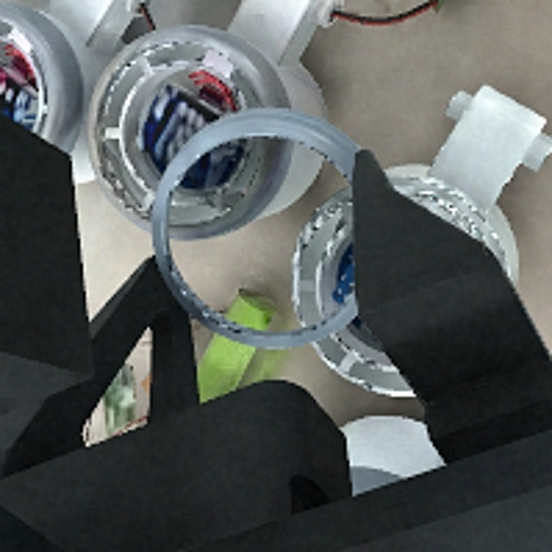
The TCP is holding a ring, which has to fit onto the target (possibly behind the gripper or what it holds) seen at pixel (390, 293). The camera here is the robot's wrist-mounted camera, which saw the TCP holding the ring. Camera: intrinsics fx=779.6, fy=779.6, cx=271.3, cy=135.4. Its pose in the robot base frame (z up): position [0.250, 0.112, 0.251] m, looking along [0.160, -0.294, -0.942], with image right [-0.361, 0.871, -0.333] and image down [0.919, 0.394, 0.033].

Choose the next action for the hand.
Tilt the ring's rear end 9° left and 7° up in the image, pivoting on its leading end. Shift the ring 28.6 mm right and 16.9 mm down in the image. Then slide it straight on.
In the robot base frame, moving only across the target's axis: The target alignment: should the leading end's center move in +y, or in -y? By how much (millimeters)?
+y, 32.9 mm
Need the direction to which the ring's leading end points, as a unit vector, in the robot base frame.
[-0.06, -0.18, -0.98]
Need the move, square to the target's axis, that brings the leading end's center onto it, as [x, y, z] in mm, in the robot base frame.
[4.7, 32.9, 0.0]
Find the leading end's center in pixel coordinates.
(272, 225)
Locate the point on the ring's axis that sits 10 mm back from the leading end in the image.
(264, 236)
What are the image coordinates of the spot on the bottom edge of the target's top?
(390, 395)
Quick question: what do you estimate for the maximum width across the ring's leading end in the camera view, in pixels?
237 px
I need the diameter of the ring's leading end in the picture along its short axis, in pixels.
224 px
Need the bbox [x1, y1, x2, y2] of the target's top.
[293, 191, 496, 394]
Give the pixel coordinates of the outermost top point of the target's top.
(391, 190)
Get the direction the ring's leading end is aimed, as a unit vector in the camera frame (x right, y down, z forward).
[0.19, -0.16, 0.97]
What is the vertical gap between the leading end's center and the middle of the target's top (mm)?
8.1 mm
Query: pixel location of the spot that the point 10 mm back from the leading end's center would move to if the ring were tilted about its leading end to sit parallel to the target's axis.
(258, 231)
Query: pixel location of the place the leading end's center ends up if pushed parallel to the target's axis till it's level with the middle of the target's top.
(282, 220)
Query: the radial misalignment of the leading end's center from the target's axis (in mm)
33.2 mm
